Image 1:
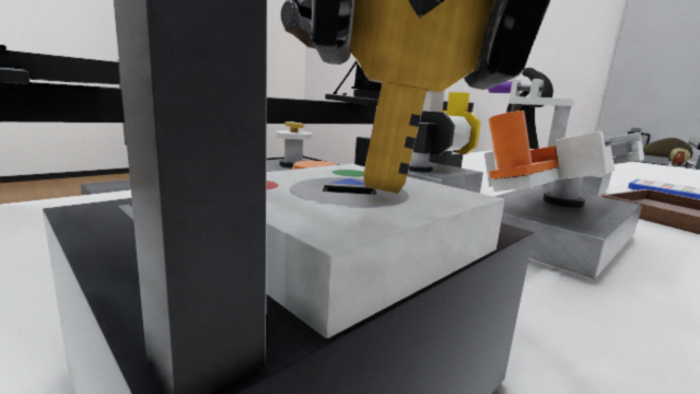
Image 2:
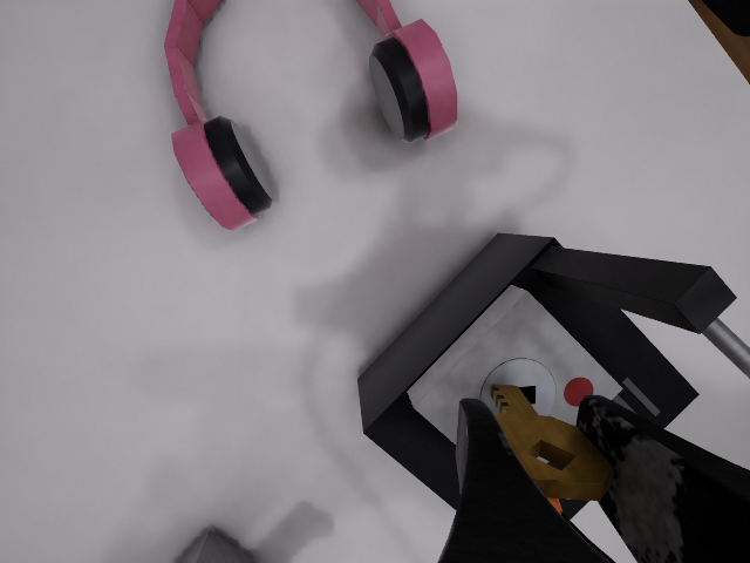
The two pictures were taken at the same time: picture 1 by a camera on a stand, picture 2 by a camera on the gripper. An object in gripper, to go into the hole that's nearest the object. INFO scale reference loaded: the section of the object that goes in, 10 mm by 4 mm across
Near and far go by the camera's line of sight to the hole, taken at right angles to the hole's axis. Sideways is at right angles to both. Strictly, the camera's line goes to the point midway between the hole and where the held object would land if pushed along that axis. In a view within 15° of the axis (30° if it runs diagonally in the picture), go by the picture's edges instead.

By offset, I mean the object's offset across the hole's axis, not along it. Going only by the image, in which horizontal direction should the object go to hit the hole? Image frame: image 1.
Leftward
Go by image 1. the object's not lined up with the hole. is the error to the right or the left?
to the right
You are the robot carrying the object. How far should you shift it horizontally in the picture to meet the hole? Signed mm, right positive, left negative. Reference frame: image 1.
-8 mm
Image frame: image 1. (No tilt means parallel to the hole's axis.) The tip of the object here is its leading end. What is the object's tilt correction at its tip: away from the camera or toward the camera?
The tip needs 2° away from the camera.
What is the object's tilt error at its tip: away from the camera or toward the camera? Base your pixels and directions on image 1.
The tip is off by 2° toward the camera.
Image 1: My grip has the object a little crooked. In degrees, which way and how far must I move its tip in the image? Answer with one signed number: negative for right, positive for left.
-7°
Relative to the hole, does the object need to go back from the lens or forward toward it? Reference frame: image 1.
Back from the lens, 5 mm.
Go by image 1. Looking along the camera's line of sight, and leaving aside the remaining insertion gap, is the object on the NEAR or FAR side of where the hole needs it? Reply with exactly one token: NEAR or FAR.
NEAR
